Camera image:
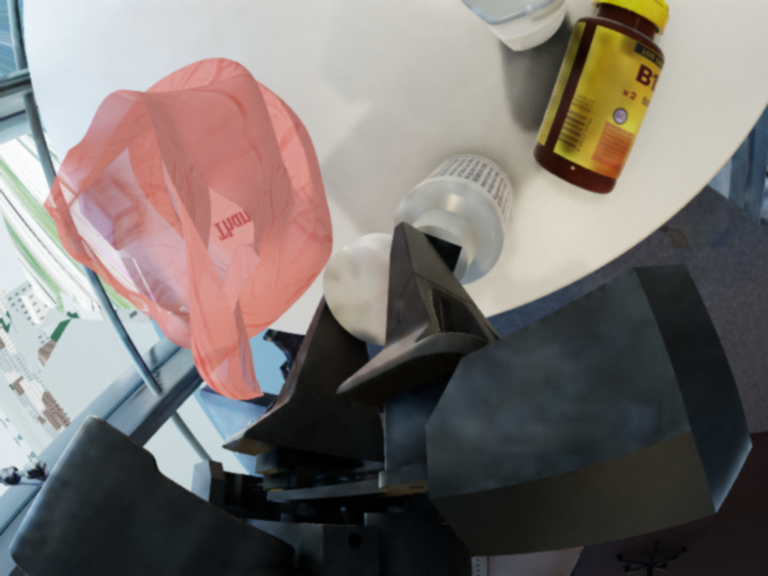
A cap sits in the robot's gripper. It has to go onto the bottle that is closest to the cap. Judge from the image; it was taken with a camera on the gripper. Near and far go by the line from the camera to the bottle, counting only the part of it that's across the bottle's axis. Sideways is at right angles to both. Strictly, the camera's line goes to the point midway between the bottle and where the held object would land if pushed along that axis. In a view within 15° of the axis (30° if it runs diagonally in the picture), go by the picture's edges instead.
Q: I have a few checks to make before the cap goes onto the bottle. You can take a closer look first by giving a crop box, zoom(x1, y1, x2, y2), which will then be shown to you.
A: zoom(280, 160, 510, 390)
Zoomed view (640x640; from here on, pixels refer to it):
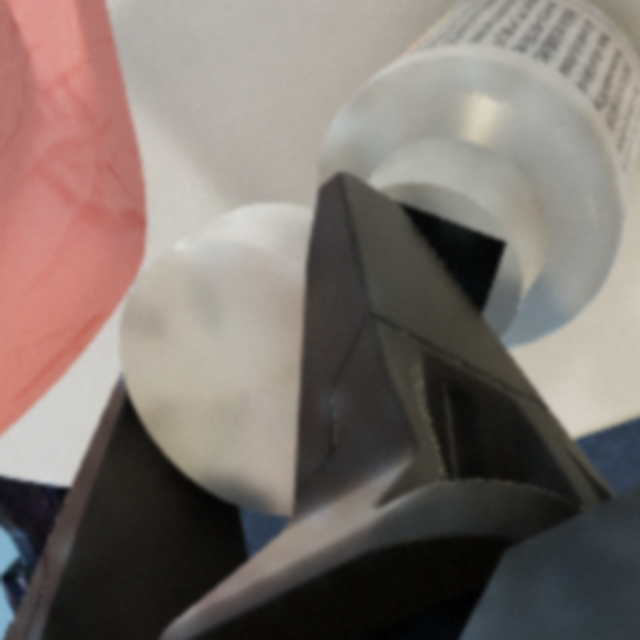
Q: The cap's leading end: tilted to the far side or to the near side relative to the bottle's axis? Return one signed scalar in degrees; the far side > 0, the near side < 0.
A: 0.9
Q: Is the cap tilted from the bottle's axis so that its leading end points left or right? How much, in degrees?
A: Right, 6.5 degrees
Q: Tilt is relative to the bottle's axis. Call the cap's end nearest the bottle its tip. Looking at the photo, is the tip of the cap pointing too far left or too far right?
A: It's pointing too far right.
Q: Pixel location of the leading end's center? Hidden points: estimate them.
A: x=295, y=340
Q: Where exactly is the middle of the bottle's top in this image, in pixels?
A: x=424, y=275
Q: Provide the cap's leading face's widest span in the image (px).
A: 286 px
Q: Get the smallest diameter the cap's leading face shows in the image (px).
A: 227 px
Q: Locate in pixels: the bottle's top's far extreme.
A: x=377, y=342
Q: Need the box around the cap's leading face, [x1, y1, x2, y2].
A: [174, 203, 430, 464]
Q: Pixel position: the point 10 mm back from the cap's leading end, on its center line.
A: x=261, y=371
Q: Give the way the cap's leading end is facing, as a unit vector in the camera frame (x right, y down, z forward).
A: [0.45, -0.42, 0.78]
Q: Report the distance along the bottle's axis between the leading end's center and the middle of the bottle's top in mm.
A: 27.4 mm
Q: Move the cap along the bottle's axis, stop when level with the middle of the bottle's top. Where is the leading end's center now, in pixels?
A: x=359, y=255
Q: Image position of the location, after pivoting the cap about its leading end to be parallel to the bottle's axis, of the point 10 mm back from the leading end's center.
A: x=267, y=377
